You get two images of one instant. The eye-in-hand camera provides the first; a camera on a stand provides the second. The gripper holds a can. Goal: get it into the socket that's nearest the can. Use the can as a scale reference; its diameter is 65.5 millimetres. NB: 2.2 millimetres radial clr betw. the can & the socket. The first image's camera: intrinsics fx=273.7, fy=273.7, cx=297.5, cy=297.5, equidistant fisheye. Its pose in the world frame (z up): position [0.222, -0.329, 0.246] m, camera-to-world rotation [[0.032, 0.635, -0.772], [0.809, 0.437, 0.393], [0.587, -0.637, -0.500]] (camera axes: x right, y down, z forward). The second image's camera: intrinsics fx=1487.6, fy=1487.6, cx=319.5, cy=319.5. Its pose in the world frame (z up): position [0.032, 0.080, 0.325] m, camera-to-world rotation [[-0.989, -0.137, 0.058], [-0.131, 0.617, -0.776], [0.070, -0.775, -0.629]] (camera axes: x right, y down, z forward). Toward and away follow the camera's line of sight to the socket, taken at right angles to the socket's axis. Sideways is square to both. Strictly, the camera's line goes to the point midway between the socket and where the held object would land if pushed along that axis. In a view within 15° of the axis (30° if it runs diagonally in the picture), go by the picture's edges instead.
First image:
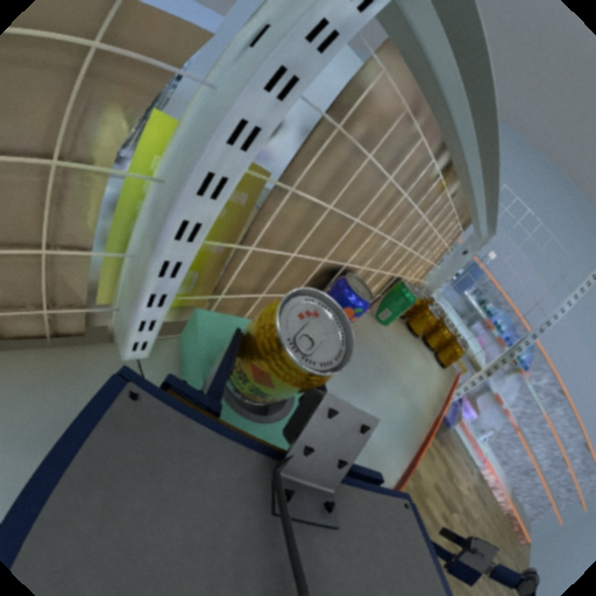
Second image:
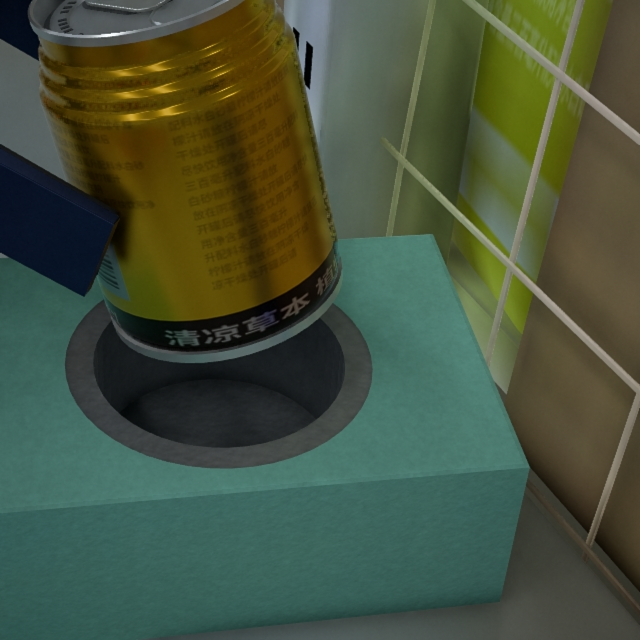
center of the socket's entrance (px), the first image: [257, 380]
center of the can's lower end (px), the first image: [257, 368]
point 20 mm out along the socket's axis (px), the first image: [268, 370]
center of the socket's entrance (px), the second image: [220, 360]
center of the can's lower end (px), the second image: [227, 292]
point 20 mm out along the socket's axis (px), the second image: [222, 303]
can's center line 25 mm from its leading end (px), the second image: [207, 215]
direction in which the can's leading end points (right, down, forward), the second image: [0.19, 0.81, 0.55]
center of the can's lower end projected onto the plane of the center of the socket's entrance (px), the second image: [225, 339]
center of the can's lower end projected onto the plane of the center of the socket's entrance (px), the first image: [248, 377]

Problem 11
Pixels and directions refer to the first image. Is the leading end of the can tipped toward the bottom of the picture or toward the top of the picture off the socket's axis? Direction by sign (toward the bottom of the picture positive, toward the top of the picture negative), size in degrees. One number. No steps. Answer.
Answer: -5.9

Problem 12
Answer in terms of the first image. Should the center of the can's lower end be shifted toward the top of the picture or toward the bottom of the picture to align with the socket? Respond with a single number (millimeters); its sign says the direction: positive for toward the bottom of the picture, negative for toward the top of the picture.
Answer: 7.7

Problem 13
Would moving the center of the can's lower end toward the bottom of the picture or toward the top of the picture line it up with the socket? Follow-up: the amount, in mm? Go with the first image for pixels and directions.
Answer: 7.7 mm down

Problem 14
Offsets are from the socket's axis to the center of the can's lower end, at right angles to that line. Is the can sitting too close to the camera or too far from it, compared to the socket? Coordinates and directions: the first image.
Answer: Too close

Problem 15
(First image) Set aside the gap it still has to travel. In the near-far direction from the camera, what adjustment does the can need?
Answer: Move it farther from the camera.

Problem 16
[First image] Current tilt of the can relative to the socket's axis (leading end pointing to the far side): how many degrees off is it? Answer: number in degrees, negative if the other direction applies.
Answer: 14.3

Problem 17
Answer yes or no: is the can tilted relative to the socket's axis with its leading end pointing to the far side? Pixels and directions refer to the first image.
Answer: yes
